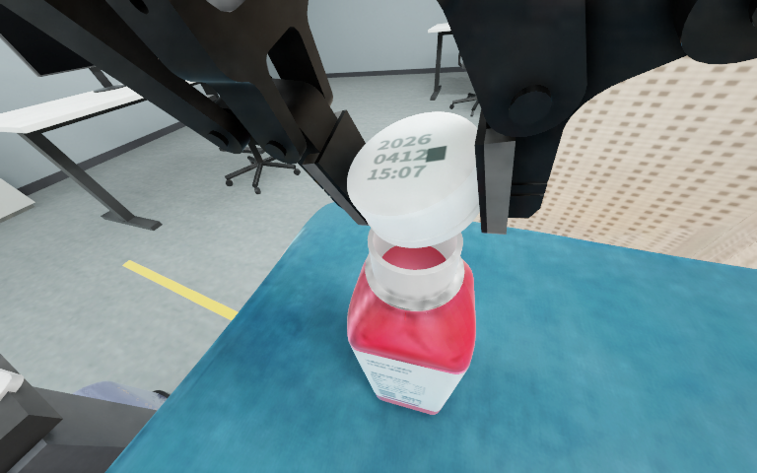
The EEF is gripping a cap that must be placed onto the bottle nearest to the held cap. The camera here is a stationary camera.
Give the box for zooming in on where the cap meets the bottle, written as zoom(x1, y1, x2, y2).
zoom(320, 100, 560, 340)
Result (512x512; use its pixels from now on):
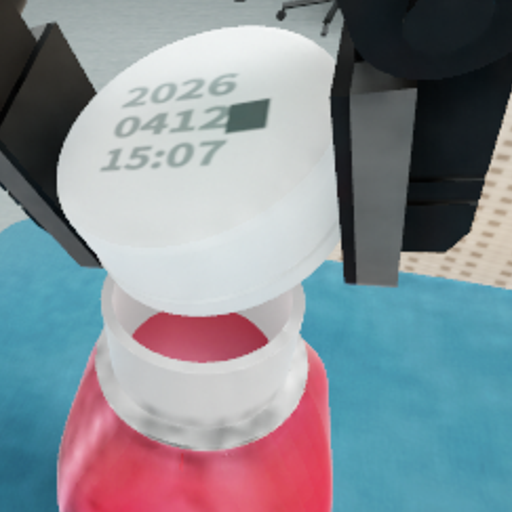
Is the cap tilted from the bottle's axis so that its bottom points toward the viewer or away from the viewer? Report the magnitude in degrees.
Away, 15.0 deg
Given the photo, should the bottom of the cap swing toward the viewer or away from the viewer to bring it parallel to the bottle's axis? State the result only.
Toward
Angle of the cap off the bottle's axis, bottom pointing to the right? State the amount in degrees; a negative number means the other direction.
16.4
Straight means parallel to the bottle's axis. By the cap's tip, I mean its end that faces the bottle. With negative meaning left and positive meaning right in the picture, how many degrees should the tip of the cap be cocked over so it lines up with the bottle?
-16.4°
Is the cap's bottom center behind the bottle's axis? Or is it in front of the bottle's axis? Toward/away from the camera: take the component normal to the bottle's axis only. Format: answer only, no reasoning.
Behind
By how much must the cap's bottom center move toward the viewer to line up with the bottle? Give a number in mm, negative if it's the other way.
7
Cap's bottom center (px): (215, 203)
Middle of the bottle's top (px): (200, 290)
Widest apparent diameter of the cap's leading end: 265 px
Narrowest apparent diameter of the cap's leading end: 192 px
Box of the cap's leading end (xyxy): [102, 111, 355, 316]
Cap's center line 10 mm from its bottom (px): (197, 160)
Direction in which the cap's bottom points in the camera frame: [0.40, 0.48, 0.78]
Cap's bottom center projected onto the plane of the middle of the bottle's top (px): (212, 264)
